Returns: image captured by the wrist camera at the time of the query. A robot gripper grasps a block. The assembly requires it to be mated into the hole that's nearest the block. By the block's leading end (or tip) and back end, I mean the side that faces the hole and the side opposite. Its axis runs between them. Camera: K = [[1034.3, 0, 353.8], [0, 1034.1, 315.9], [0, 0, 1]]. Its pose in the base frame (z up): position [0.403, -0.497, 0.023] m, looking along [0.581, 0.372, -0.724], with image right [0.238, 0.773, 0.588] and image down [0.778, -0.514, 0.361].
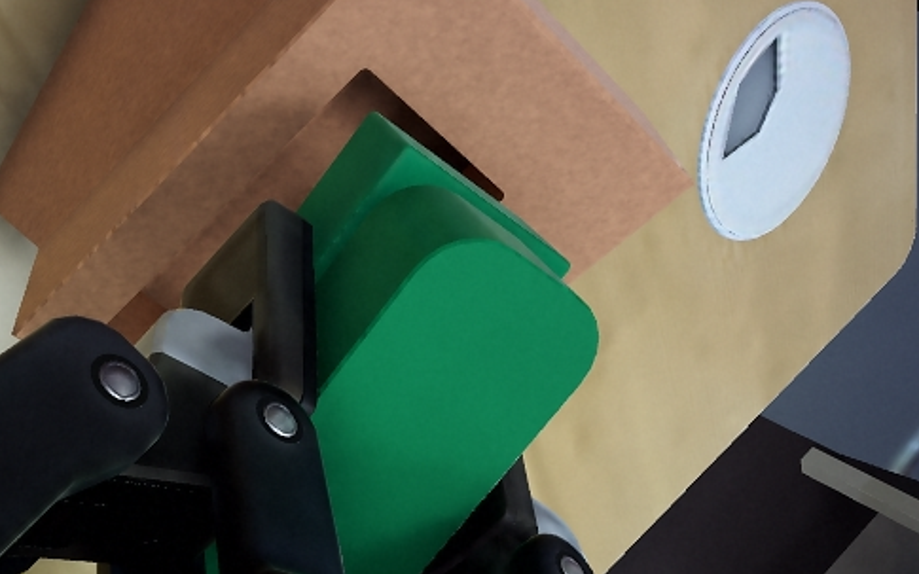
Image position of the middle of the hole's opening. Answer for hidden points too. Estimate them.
(299, 263)
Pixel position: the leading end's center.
(326, 330)
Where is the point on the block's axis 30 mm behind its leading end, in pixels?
(373, 428)
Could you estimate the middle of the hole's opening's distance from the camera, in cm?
17.6 cm
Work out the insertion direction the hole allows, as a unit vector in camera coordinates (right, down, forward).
[-0.08, -0.58, 0.81]
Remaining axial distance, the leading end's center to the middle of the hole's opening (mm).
19 mm
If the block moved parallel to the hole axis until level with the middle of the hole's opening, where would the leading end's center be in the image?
(320, 262)
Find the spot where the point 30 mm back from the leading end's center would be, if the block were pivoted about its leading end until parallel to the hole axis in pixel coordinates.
(339, 464)
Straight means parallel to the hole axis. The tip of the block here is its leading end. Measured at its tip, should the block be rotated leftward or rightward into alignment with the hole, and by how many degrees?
Rightward, 9.0°
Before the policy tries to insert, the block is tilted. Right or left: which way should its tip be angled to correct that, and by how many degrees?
Right, 9.0 degrees
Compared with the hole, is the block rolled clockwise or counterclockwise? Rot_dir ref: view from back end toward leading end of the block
Counterclockwise
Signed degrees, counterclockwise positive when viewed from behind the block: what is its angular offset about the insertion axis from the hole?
+5.1
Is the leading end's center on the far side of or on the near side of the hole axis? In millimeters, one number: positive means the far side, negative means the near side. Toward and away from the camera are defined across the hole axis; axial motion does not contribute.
0
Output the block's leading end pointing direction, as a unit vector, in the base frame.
[0.14, 0.37, -0.92]
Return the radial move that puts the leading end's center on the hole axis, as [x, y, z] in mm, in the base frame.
[-0.9, -2.8, -1.8]
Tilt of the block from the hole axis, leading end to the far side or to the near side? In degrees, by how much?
Far side, 10.1°
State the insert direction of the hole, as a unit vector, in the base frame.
[0.00, 0.54, -0.84]
